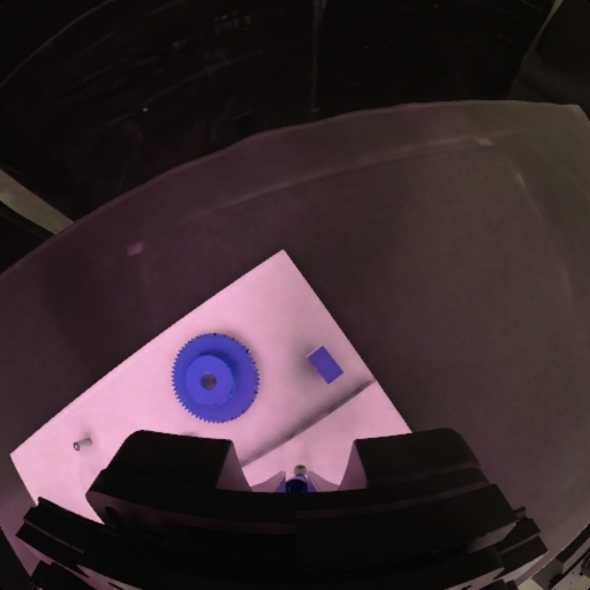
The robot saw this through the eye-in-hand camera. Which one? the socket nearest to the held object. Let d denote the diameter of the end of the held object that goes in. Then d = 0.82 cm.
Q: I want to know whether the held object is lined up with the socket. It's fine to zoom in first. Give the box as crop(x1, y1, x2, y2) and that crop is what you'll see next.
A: crop(230, 420, 350, 540)
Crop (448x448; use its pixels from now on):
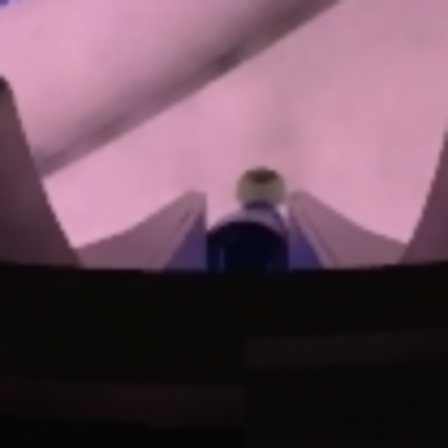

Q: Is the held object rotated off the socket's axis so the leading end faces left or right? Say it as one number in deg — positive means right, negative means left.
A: 4

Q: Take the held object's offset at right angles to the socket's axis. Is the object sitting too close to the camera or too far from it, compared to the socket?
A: Too close

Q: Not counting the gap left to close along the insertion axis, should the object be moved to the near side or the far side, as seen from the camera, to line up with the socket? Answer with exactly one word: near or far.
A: far

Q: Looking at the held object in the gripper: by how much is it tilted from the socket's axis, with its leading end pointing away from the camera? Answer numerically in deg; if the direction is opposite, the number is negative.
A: 15

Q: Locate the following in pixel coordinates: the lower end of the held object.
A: (258, 224)

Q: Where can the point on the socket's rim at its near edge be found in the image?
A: (261, 168)

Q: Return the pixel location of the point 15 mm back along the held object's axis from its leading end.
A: (251, 243)

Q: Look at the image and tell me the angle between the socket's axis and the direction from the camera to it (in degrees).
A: 25

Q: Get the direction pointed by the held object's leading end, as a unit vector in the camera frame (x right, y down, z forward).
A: [0.09, 0.42, 0.90]

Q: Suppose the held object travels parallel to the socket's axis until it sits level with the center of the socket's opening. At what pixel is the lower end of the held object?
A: (258, 177)
